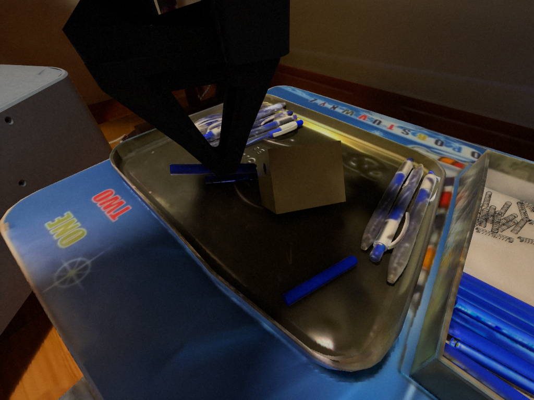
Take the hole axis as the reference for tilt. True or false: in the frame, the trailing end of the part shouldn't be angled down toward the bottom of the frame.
False
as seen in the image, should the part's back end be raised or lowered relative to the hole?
it should be lowered.
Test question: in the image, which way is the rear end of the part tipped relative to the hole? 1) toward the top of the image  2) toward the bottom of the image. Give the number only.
1
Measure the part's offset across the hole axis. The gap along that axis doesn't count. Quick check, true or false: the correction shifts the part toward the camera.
True
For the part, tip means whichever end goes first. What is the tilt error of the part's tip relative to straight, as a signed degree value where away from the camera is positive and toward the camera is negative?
+6°
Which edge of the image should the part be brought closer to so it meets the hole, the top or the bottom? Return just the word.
bottom
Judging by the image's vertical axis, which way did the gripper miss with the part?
Up
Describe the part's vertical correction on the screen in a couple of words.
Move it down
